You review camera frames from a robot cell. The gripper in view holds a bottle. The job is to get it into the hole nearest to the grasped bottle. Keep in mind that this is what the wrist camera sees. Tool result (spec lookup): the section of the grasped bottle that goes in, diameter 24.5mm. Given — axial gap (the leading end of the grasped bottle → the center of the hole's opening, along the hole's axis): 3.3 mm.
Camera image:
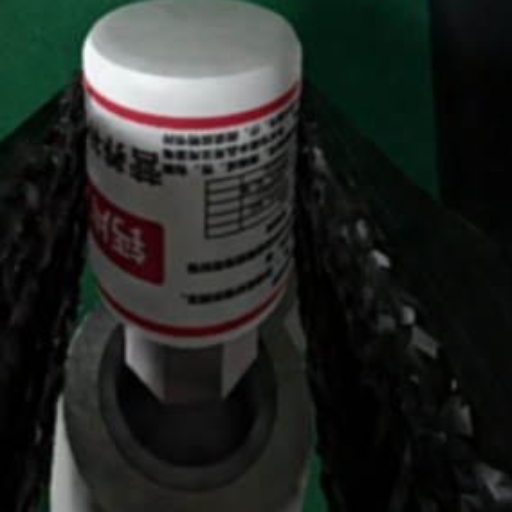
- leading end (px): (191, 331)
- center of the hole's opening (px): (188, 373)
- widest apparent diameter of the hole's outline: 164 px
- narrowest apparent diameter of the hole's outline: 144 px
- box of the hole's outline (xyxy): [114, 303, 260, 467]
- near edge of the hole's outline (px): (176, 466)
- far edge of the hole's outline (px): (197, 305)
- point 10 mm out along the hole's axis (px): (194, 324)
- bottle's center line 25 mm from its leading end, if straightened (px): (206, 209)
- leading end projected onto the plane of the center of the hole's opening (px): (189, 347)

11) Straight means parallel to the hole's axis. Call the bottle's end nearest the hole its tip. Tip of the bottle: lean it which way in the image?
Left

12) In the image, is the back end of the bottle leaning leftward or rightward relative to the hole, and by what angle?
Leftward, 6°

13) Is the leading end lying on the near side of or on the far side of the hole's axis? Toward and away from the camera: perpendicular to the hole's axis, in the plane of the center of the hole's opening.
far side

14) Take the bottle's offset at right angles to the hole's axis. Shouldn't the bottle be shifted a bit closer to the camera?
Yes
